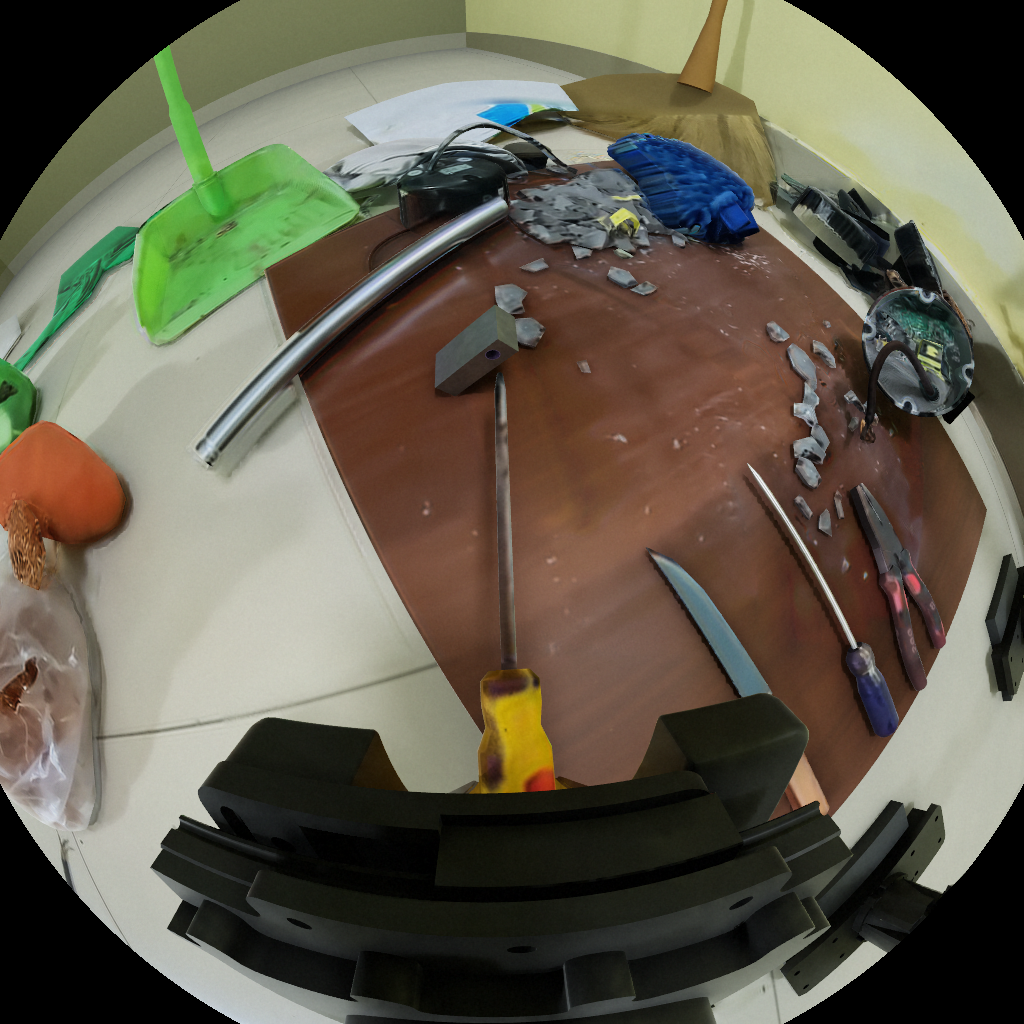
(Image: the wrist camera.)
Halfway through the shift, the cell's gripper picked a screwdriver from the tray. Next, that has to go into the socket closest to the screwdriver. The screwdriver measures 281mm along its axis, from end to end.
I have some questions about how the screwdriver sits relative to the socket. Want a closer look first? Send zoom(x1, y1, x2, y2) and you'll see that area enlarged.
zoom(460, 330, 560, 430)
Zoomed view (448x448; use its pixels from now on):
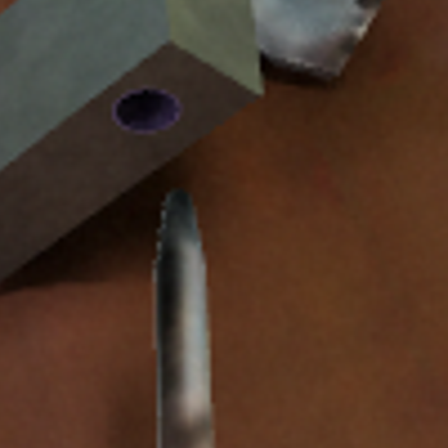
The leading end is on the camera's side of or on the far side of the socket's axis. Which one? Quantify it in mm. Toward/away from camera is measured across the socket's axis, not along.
3.0 mm to the camera's side
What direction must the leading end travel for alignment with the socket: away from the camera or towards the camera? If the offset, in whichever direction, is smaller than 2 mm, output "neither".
Away
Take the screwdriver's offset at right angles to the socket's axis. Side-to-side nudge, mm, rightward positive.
-3.2 mm
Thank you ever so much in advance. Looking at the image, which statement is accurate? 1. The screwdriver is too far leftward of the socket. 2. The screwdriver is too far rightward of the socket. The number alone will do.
2
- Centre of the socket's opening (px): (146, 110)
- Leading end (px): (178, 198)
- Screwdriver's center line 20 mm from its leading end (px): (185, 320)
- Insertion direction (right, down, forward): [-0.08, -0.94, 0.32]
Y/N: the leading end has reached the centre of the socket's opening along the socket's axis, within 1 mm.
No
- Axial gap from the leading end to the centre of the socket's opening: 17.5 mm
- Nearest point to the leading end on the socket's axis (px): (153, 214)
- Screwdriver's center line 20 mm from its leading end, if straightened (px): (188, 330)
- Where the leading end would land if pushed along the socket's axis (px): (170, 94)
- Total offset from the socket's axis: 4.3 mm
